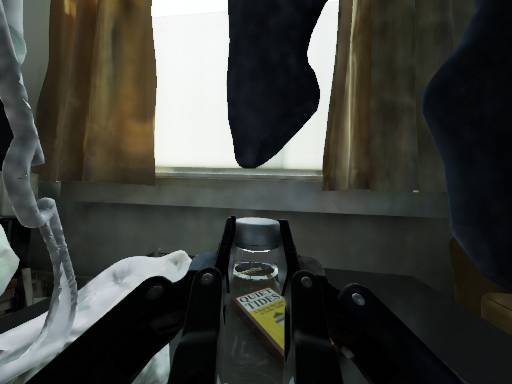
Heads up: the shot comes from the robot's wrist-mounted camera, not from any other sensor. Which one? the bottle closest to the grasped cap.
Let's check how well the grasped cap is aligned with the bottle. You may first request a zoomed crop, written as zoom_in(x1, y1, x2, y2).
zoom_in(200, 190, 300, 290)
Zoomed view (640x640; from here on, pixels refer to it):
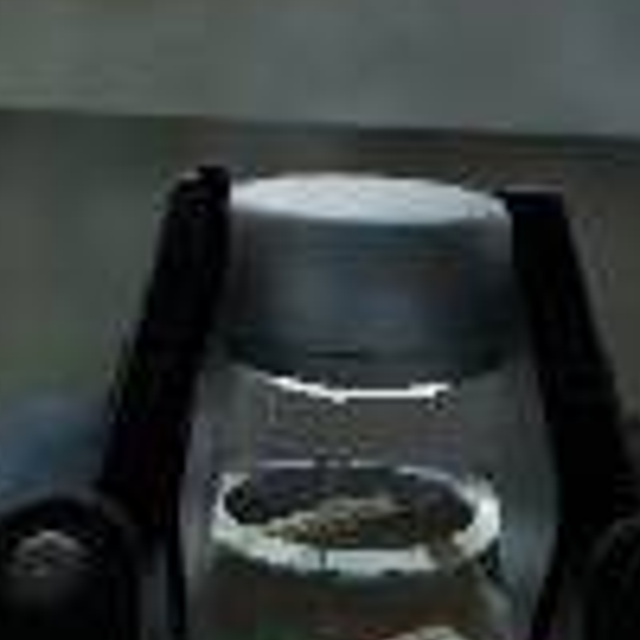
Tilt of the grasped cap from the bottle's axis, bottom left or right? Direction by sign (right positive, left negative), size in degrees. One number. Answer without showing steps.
-0.3
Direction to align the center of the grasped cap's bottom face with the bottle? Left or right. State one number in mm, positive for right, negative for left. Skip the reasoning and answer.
-0.6
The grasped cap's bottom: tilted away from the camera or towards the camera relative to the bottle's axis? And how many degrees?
away, 0.8°
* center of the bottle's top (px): (355, 359)
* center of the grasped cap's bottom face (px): (361, 341)
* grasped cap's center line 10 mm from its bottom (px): (366, 238)
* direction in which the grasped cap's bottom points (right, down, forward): [-0.05, 1.00, -0.01]
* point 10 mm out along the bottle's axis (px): (359, 256)
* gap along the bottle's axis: 1.9 mm
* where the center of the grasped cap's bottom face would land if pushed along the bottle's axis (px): (360, 360)
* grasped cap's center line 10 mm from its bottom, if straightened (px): (366, 237)
